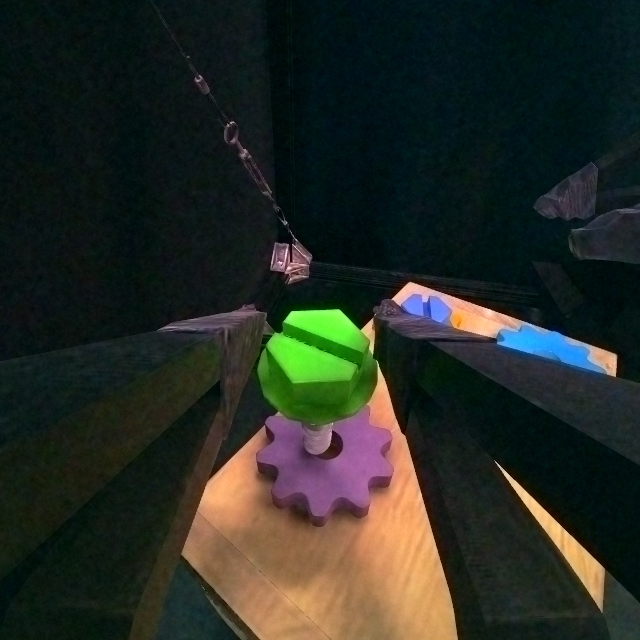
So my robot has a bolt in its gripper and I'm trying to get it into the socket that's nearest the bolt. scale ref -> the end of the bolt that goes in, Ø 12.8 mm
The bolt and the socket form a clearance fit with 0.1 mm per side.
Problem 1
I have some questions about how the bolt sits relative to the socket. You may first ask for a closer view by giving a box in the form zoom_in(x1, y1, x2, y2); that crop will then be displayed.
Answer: zoom_in(260, 330, 410, 480)
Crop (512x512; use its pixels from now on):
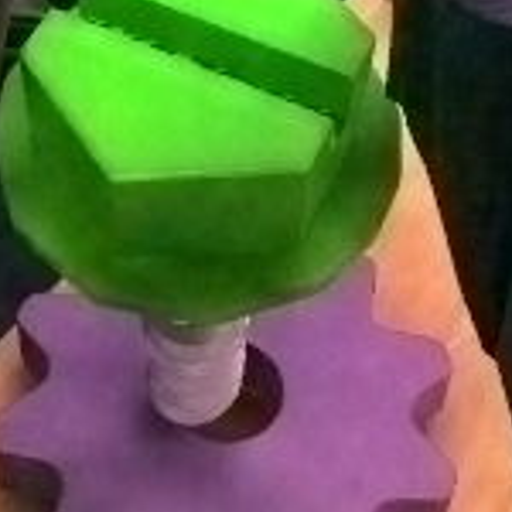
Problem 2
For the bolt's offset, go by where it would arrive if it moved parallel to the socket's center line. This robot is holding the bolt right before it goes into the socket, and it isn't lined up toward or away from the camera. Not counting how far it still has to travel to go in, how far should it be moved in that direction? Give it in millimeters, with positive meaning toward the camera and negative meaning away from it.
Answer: -1.3 mm
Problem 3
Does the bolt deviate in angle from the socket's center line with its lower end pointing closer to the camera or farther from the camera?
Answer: Farther
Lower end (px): (193, 378)
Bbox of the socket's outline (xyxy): [168, 338, 283, 441]
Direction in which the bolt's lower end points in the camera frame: [-0.01, 0.68, 0.74]
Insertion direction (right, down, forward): [-0.02, 0.79, 0.61]
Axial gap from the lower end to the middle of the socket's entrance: 3.5 mm
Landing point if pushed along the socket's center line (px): (192, 396)
